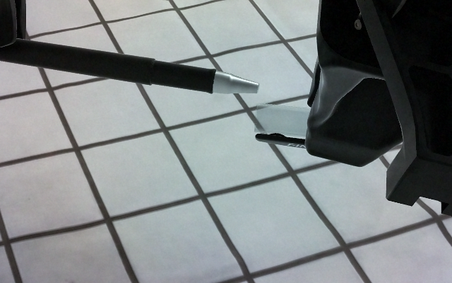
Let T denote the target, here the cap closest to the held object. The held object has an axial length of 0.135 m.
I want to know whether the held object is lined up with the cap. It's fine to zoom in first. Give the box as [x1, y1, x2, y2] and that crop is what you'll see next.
[160, 0, 300, 140]
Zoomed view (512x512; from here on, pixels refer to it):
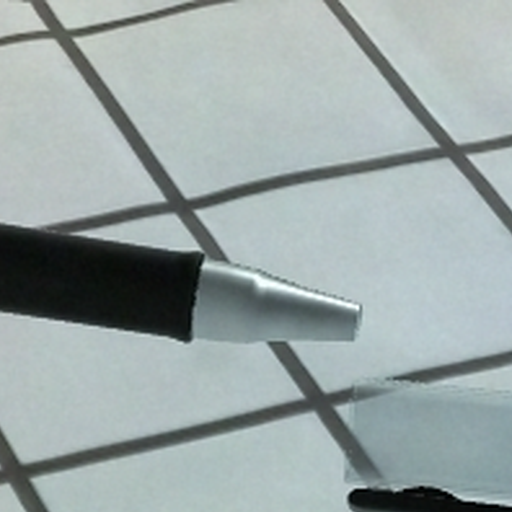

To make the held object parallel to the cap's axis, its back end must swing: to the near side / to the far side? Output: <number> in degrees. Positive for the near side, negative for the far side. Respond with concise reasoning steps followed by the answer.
Leading end at (360, 323)
30 mm back along its center line: (43, 274)
If it were straight, that would be at (41, 293)
The difference has a component of 0.4 px to the near side
At about 1.57 px/mm, that's 0.4 / 1.57 = 0.3 mm
Its back end leans asin(0.3 / 30) = 1° that way, so its leading end points to the far side
=> -1

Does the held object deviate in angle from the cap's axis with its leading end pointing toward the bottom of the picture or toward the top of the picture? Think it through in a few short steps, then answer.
Leading end at (360, 323)
30 mm back along its center line: (43, 274)
If it were straight, that would be at (41, 293)
The difference has a component of 18.8 px toward the top of the picture
At about 10.72 px/mm, that's 18.8 / 10.72 = 1.8 mm
Its back end leans asin(1.8 / 30) = 3° that way, so its leading end points toward the bottom of the picture
=> down
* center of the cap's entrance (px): (350, 430)
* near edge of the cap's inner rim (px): (347, 430)
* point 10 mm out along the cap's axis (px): (240, 419)

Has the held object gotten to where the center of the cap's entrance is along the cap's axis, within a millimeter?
yes
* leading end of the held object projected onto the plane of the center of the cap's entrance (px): (365, 323)
